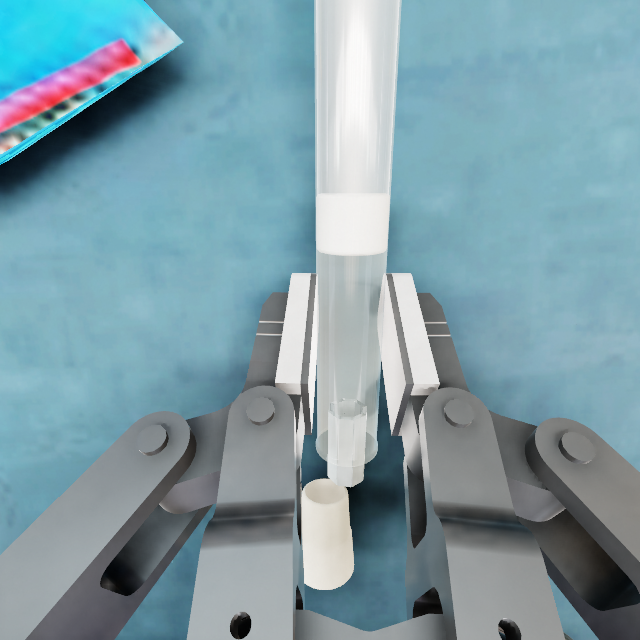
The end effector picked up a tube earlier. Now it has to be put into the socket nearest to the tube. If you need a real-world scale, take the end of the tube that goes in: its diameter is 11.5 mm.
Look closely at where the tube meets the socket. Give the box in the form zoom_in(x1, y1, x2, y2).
zoom_in(250, 340, 460, 550)
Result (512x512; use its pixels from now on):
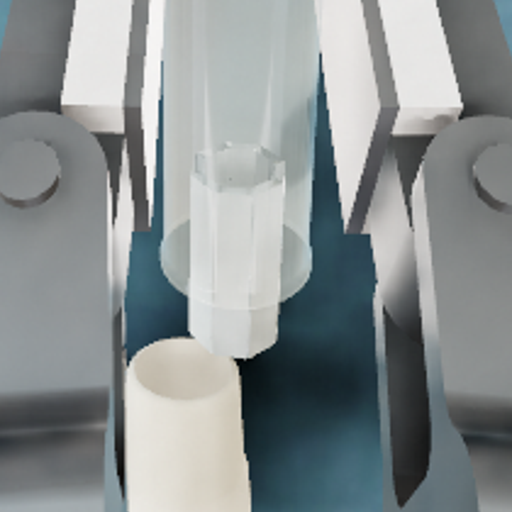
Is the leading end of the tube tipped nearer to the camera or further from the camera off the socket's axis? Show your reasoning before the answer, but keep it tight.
If it were straight, the tube would be seen about 58° from end-on
It's seen about 48° from end-on
Its tail end leans 58 - 48 = 10° nearer to the camera, so its leading end points further from the camera
So: further
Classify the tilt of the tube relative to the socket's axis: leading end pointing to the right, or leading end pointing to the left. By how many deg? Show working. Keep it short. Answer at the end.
Leading end at (234, 324)
30 mm back along its center line: (239, 128)
If it were straight, that would be at (238, 110)
The difference has a component of 0.7 px to the left
At about 7.96 px/mm, that's 0.7 / 7.96 = 0.1 mm
Its tail end leans asin(0.1 / 30) = 0° that way
So: 0 degrees
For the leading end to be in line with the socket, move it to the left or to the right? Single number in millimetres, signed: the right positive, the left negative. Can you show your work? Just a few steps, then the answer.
Leading end at (234, 324), socket at (183, 367)
Gap along the axis ≈ 4.0 mm
Pushed straight in, it lands at (233, 351)
Its miss has a component of 50.2 px to the right
Scale that way ≈ 7.54 px/mm
Offset = 50.2 / 7.54 = 6.7 mm
So: -6.7
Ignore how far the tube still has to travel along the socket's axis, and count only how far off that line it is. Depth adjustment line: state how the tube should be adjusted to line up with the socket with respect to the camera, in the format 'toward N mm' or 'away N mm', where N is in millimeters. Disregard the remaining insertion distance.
toward 3.9 mm
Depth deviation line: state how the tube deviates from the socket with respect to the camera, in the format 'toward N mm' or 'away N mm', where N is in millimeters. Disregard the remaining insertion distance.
away 3.9 mm
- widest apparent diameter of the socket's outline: 98 px
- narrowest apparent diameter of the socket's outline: 61 px
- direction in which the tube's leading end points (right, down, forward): [0.00, 0.94, 0.33]
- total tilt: 10 degrees
